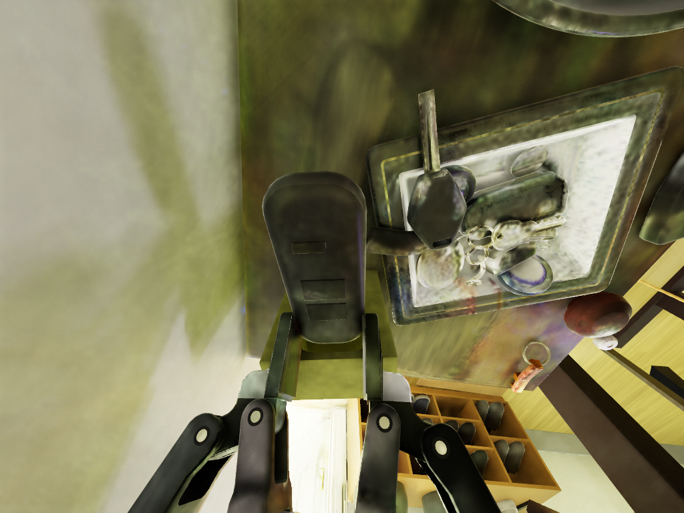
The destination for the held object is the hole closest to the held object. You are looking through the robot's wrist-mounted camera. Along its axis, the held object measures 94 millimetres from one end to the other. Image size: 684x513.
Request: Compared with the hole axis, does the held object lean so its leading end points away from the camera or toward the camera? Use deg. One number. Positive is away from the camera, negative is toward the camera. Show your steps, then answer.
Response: Leading end at (332, 336)
50 mm back along its center line: (323, 273)
If it were straight, that would be at (324, 261)
The difference has a component of 10.7 px toward the camera
At about 1.11 px/mm, that's 10.7 / 1.11 = 9.6 mm
Its back end leans asin(9.6 / 50) = 11° that way, so its leading end points away from the camera
Final answer: 11

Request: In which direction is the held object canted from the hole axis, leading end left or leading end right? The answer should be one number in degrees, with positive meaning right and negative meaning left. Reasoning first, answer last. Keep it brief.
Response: Leading end at (332, 336)
50 mm back along its center line: (323, 273)
If it were straight, that would be at (324, 261)
The difference has a component of 2.0 px left
At about 2.21 px/mm, that's 2.0 / 2.21 = 0.9 mm
Its back end leans asin(0.9 / 50) = 1° that way, so its leading end points right
Final answer: 1

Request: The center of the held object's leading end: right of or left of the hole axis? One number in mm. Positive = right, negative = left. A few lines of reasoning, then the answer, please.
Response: Leading end at (332, 336), hole at (333, 341)
Gap along the axis ≈ 3.5 mm
Pushed straight in, it lands at (333, 341)
Its miss has a component of 0.5 px left
Scale that way ≈ 1.72 px/mm
Offset = 0.5 / 1.72 = 0.3 mm
Final answer: -0.3

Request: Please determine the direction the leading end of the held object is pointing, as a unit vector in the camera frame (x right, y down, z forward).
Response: [0.05, 0.77, 0.63]

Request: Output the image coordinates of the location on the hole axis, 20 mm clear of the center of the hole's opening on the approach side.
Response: (330, 315)

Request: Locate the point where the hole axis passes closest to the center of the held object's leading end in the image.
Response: (333, 336)
